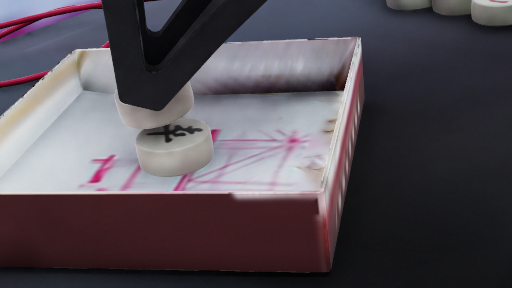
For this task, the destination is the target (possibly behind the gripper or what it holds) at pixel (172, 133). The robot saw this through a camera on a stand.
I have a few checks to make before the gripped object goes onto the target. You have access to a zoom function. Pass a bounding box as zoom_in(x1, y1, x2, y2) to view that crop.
zoom_in(100, 30, 250, 180)
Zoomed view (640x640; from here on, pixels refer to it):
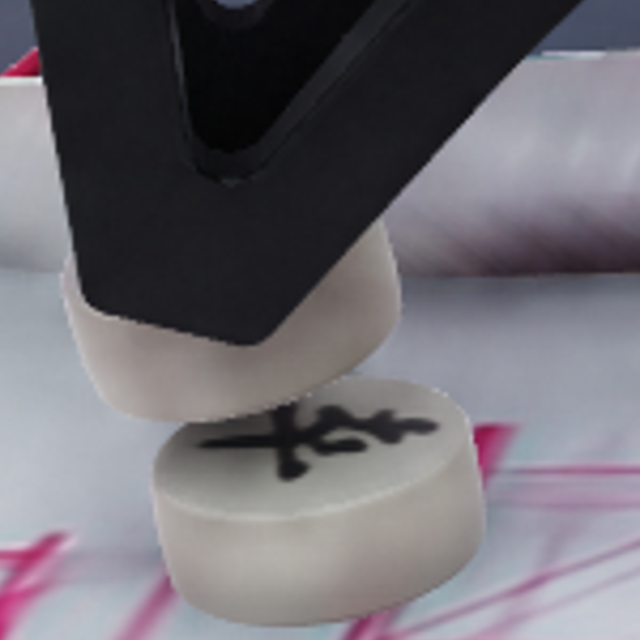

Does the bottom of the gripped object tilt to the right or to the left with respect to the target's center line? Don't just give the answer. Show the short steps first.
Bottom at (249, 345)
10 mm back along its center line: (216, 238)
If it were straight, that would be at (229, 233)
The difference has a component of 13.6 px to the left
At about 12.4 px/mm, that's 13.6 / 12.4 = 1.1 mm
Its rear end leans asin(1.1 / 10) = 6° that way, so its bottom points to the right
Answer: Right

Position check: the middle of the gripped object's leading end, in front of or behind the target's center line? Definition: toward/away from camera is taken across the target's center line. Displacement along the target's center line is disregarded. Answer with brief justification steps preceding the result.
Bottom at (249, 345), target at (308, 440)
Gap along the axis ≈ 5.9 mm
Pushed straight on, it lands at (261, 409)
Its miss has a component of 38.5 px away from the viewer
Scale that way ≈ 4.93 px/mm
Offset = 38.5 / 4.93 = 7.8 mm
Answer: Behind
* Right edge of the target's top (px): (469, 412)
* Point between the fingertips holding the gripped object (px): (176, 249)
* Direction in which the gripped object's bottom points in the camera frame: [0.21, 0.85, 0.49]
